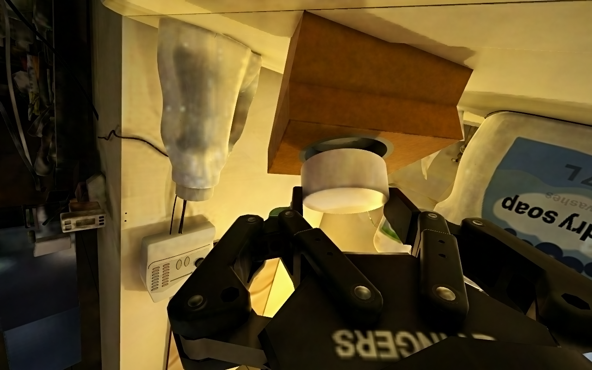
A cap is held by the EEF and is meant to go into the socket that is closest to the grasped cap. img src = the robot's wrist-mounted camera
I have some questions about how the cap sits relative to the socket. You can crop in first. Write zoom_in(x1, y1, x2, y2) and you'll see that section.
zoom_in(250, 90, 420, 260)
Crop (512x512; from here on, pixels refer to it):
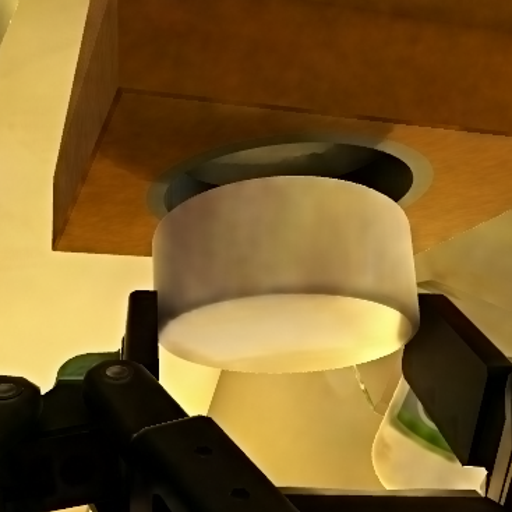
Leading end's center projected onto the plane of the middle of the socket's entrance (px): (272, 180)
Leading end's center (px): (276, 238)
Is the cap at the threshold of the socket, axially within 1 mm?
No
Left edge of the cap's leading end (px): (155, 247)
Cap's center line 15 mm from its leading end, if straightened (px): (280, 297)
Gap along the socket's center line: 15.5 mm
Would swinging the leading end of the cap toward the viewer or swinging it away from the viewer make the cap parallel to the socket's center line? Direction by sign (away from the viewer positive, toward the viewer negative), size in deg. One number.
-8
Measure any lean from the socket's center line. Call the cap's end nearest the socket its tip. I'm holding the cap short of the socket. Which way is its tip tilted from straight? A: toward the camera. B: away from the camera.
B
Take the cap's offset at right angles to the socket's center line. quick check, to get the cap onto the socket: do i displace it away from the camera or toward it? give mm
away from the camera, 12.1 mm
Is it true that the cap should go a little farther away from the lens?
Yes
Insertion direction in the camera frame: [-0.01, -0.97, 0.25]
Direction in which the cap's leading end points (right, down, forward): [0.02, -0.92, 0.39]
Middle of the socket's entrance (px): (284, 196)
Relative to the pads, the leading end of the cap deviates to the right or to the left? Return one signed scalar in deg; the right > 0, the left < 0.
0
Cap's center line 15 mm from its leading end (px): (279, 294)
